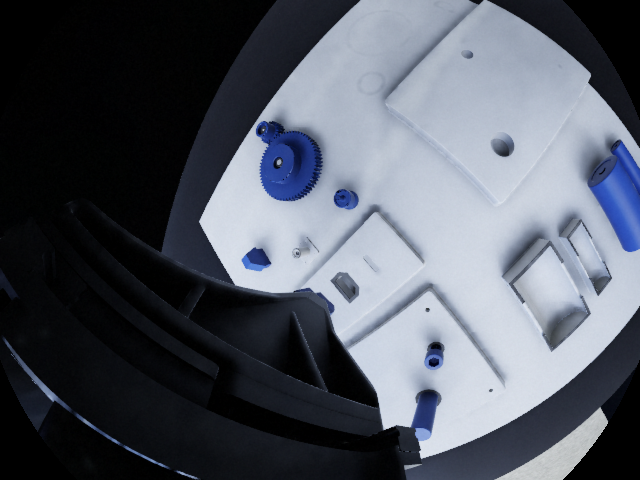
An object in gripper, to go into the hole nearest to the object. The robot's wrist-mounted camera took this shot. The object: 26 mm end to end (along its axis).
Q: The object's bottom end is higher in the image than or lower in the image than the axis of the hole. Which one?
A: Lower
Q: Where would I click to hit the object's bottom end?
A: x=323, y=303
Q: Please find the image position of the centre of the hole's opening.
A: x=346, y=286
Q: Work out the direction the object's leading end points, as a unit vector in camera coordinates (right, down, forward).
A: [0.47, 0.06, 0.88]
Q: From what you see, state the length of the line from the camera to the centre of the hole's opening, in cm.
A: 17.9 cm
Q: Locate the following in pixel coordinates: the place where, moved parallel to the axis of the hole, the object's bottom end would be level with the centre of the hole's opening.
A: x=346, y=289
